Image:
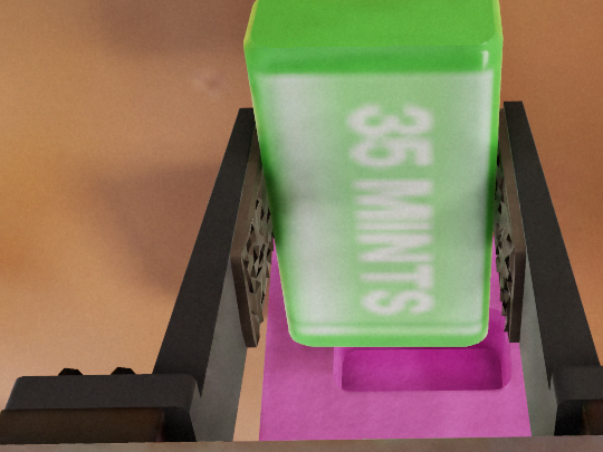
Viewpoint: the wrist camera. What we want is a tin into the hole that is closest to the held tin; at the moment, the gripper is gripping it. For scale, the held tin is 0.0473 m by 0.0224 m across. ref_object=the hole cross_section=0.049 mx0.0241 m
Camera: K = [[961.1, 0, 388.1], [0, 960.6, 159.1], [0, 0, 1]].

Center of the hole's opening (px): (421, 348)
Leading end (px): (389, 312)
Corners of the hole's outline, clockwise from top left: (335, 310), (507, 307), (513, 389), (332, 392)
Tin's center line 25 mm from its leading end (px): (385, 240)
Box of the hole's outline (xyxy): [332, 307, 513, 392]
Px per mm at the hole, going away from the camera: 3.4
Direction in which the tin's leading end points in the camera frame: [0.03, 0.76, 0.65]

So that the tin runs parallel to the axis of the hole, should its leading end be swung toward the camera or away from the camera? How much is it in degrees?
16° away

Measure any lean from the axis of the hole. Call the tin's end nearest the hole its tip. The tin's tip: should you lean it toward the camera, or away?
away

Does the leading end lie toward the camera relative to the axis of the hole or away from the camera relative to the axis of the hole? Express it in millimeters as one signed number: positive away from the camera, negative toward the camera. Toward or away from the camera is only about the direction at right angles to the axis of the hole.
-5.0

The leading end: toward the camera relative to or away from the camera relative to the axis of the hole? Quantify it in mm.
5.0 mm toward

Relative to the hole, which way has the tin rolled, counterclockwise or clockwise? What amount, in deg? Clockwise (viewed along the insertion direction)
1° clockwise

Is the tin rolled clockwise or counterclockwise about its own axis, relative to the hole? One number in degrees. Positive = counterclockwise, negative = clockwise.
-1

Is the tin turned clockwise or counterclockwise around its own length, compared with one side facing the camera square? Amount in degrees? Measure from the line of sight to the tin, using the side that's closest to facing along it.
4° clockwise

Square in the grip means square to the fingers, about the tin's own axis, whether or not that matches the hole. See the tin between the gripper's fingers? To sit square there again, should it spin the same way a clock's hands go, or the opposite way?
It should spin the opposite way to a clock's hands, by 2°.

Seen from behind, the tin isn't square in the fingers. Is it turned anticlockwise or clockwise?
clockwise
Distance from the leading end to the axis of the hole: 9.6 mm
